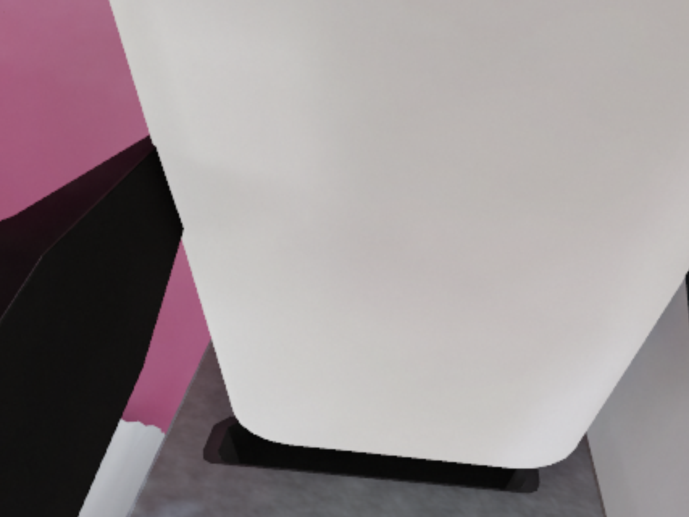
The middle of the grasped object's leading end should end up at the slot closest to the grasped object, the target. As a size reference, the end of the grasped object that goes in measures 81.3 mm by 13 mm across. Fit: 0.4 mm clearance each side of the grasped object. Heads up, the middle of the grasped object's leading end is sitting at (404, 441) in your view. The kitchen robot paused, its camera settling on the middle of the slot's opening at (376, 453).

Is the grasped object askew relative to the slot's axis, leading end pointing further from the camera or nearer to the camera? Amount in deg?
further, 1°

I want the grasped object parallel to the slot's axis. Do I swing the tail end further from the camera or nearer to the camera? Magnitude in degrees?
further, 1°

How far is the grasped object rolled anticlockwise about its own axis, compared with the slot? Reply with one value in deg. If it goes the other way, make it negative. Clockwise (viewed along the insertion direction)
-1

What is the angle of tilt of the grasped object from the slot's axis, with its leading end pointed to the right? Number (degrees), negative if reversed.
+1

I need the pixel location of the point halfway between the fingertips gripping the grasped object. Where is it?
(446, 147)

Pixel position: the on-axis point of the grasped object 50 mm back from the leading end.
(427, 291)

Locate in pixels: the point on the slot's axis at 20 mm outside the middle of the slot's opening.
(380, 410)

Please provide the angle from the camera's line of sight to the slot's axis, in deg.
31°

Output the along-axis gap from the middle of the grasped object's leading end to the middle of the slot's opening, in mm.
6.8 mm

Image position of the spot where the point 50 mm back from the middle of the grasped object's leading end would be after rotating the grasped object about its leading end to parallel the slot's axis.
(431, 289)

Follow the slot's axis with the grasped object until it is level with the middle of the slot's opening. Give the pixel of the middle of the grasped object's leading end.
(402, 455)
